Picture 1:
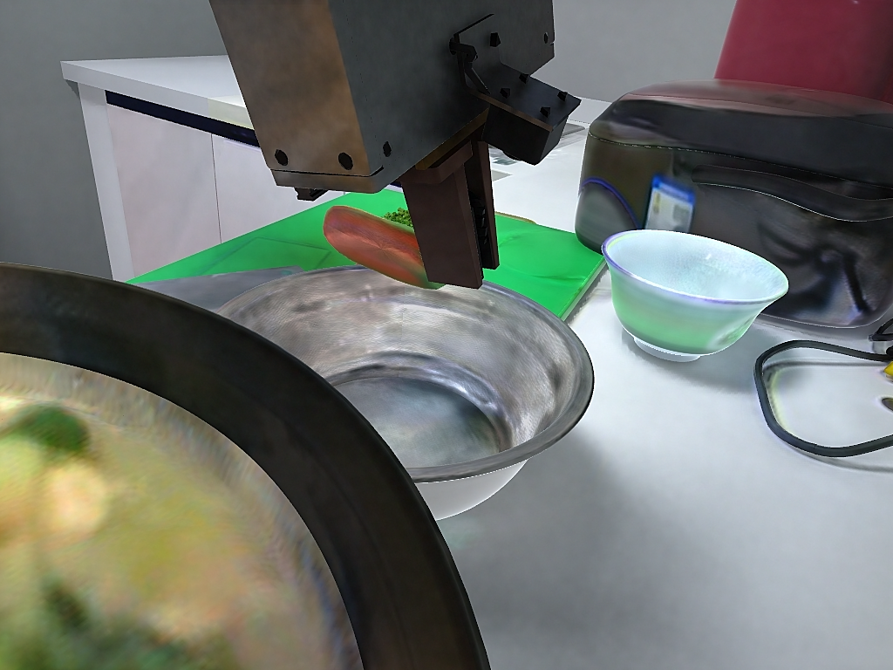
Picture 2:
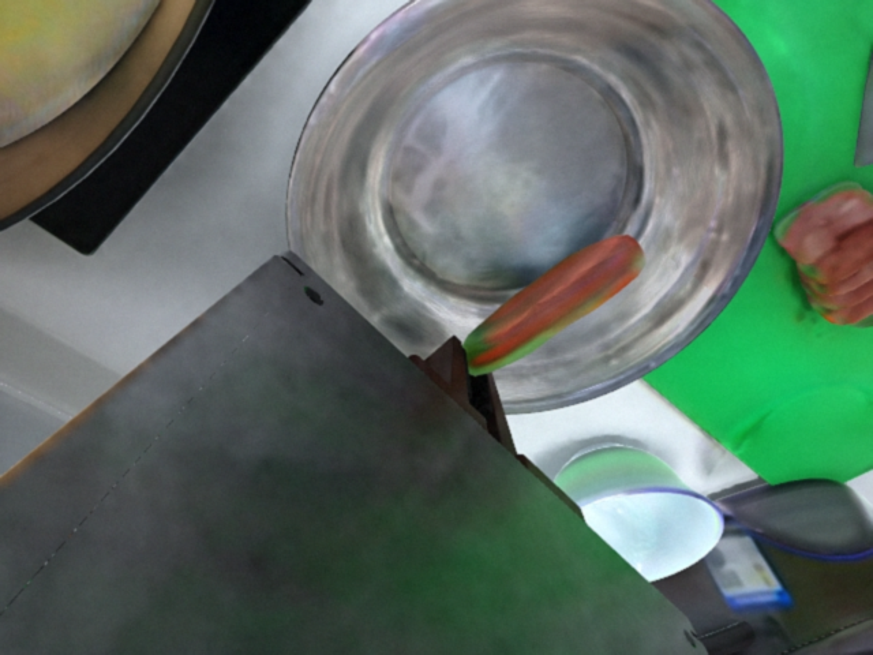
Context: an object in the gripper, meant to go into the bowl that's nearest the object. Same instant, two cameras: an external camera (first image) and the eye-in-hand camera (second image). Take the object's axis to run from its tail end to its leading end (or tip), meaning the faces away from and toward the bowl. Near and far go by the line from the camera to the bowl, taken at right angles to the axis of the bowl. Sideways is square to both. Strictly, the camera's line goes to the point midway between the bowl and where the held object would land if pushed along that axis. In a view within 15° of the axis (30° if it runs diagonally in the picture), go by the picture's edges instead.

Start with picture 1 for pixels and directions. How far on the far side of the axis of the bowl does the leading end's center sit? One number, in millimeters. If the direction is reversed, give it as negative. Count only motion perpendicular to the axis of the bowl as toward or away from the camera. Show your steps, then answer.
Picture 1: leading end at (382, 273), bowl at (395, 344)
Picture 2: leading end at (531, 285), bowl at (529, 247)
Let g be the gap along the axis, d the offset away from picture 1's camera, and s the offset to the right in picture 1
s ≈ -8.5 mm
In picture 1 it looks 35.2 mm out along the axis: 0.86 g + 0.5 d + 0.01 s = 35.2
In picture 2 it looks -4.2 mm across the axis (right is positive): 0.79 d - 0.61 s = -4.2
Solving: g = 47.9 mm, d = -11.9 mm
So: -11.9
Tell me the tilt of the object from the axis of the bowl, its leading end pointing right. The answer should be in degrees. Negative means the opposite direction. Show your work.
Leading end at (382, 273)
20 mm back along its center line: (389, 236)
If it were straight, that would be at (384, 235)
The difference has a component of 4.4 px right
At about 2.08 px/mm, that's 4.4 / 2.08 = 2.1 mm
Its tail end leans asin(2.1 / 20) = 6° that way, so its leading end points left
So: -6
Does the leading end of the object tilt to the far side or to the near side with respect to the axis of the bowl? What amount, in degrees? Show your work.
If it were straight, the object would be seen about 66° from end-on
It's seen about 65° from end-on
Its tail end leans 66 - 65 = 1° to the near side, so its leading end points to the far side
So: Far side, 1°
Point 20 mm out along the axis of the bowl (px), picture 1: (397, 312)
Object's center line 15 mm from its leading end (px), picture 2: (537, 313)
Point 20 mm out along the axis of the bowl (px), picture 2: (538, 271)
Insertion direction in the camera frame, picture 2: [-0.05, -0.61, 0.79]
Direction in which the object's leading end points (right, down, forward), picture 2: [-0.01, -0.69, 0.72]
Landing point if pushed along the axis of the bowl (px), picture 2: (510, 226)
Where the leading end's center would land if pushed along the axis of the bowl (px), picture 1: (379, 355)
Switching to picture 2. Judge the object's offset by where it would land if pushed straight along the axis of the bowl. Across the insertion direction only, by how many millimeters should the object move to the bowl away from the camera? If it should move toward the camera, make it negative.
+14.0 mm
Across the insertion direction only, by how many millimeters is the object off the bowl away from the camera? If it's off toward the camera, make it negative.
-14.0 mm
